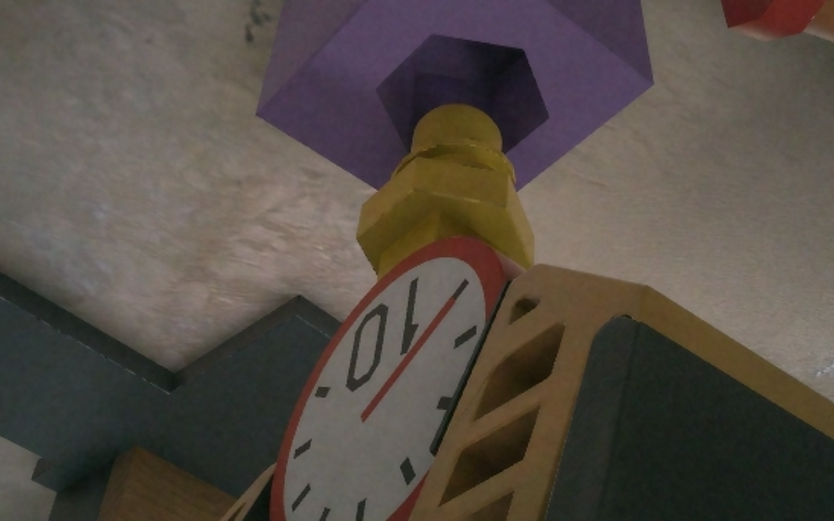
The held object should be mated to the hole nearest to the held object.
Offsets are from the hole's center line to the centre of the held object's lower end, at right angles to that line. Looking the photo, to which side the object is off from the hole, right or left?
Left
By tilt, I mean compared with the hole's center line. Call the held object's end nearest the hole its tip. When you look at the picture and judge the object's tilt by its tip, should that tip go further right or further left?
The tip should go further left.
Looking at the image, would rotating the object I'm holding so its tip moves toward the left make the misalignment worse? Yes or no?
No
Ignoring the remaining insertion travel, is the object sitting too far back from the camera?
Yes.
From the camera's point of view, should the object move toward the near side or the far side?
Toward the near side.
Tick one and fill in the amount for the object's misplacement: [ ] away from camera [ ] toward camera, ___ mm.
Away from camera, 5.0 mm
